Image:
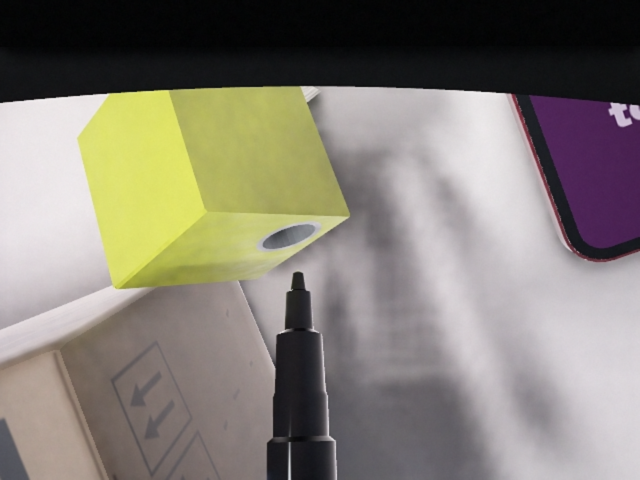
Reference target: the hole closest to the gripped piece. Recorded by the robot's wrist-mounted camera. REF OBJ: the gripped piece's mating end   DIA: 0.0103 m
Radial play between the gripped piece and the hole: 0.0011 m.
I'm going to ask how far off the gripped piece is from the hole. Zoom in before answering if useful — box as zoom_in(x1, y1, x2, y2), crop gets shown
zoom_in(190, 150, 430, 390)
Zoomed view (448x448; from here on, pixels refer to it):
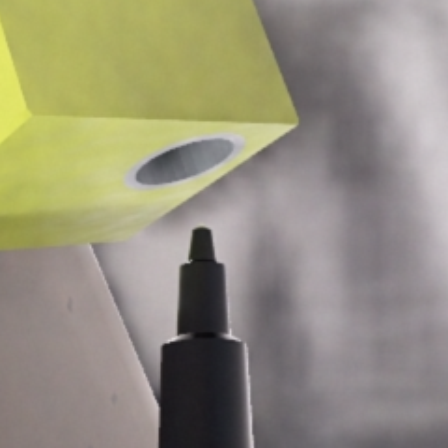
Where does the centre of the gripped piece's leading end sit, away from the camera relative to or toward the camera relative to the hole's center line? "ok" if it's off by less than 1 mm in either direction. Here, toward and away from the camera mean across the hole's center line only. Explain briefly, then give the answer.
Leading end at [201, 222], hole at [185, 162]
Gap along the axis ≈ 6.7 mm
Pushed straight in, it lands at [184, 173]
Its miss has a component of 10.2 px away from the camera
Scale that way ≈ 2.55 px/mm
Offset = 10.2 / 2.55 = 4.0 mm
Final answer: Away
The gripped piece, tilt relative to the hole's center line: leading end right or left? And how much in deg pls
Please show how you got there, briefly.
Leading end at [201, 222]
20 mm back along its center line: [204, 389]
If it were straight, that would be at [256, 379]
The difference has a component of 51.8 px left
At about 8.65 px/mm, that's 51.8 / 8.65 = 6.0 mm
Its tail end leans asin(6.0 / 20) = 17° that way, so its leading end points right
Final answer: Right, 17 degrees
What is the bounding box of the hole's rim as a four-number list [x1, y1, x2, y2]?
[135, 138, 233, 184]
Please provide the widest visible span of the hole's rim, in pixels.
104 px
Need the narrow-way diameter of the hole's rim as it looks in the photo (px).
33 px
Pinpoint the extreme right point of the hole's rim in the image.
[234, 145]
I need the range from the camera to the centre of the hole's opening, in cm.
13.1 cm
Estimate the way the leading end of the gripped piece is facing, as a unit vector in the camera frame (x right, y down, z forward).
[-0.03, -0.94, 0.33]
